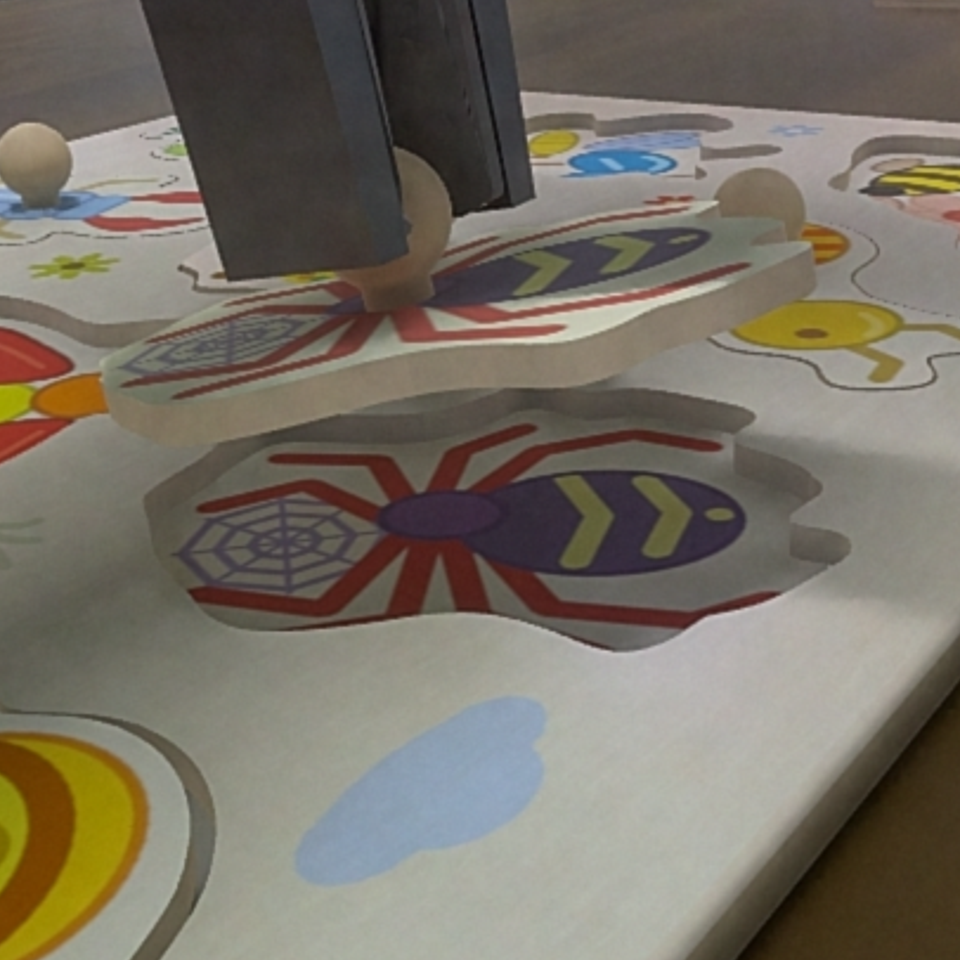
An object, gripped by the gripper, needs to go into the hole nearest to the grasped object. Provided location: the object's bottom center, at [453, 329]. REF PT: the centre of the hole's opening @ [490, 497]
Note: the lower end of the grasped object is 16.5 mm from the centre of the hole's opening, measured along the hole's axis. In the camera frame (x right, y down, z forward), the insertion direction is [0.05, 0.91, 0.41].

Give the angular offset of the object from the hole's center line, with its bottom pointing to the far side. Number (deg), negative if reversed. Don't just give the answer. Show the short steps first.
If it were straight, the object would be seen about 72° from end-on
It's seen about 79° from end-on
Its back end leans 79 - 72 = 7° to the far side, so its bottom points to the near side
Final answer: -7
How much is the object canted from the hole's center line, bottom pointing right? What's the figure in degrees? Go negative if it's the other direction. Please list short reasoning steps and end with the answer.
Bottom at [453, 329]
10 mm back along its center line: [428, 219]
If it were straight, that would be at [447, 219]
The difference has a component of 18.6 px left
At about 11.48 px/mm, that's 18.6 / 11.48 = 1.6 mm
Its back end leans asin(1.6 / 10) = 9° that way, so its bottom points right
Final answer: 9
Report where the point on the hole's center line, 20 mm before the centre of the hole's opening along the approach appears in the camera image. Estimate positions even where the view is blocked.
[479, 291]
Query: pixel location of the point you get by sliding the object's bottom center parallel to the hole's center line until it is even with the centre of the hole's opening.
[464, 497]
